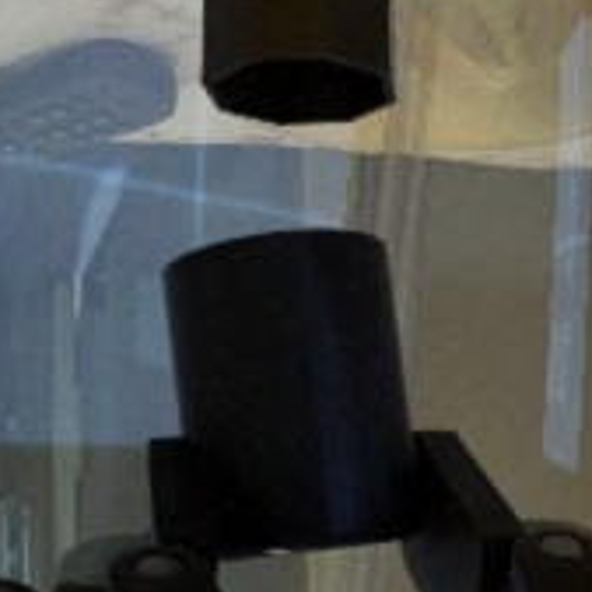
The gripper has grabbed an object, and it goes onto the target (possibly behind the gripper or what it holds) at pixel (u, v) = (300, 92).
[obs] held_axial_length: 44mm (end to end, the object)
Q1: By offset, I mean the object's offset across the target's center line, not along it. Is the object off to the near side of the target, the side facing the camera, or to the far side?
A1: far

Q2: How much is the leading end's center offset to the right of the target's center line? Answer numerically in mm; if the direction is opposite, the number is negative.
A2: -3.9

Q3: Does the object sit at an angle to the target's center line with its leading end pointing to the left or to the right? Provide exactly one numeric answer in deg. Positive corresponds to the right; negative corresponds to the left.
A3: -7.9

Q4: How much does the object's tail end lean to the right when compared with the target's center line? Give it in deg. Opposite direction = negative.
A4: +7.9

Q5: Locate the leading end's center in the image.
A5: (274, 261)

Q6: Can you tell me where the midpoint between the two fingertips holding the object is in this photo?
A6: (298, 496)

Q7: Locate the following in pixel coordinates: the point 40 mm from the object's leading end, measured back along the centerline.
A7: (307, 524)

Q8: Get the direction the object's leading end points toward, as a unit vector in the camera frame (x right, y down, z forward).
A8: [-0.12, -0.99, 0.08]

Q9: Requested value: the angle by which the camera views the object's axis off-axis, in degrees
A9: 75.9 degrees

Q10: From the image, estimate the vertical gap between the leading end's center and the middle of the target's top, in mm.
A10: 22.1 mm

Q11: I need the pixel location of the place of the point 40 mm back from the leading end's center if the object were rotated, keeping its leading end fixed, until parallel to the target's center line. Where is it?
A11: (270, 526)

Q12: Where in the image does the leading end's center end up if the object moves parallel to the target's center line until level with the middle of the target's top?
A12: (274, 125)

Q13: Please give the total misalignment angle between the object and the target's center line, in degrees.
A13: 7.9 degrees
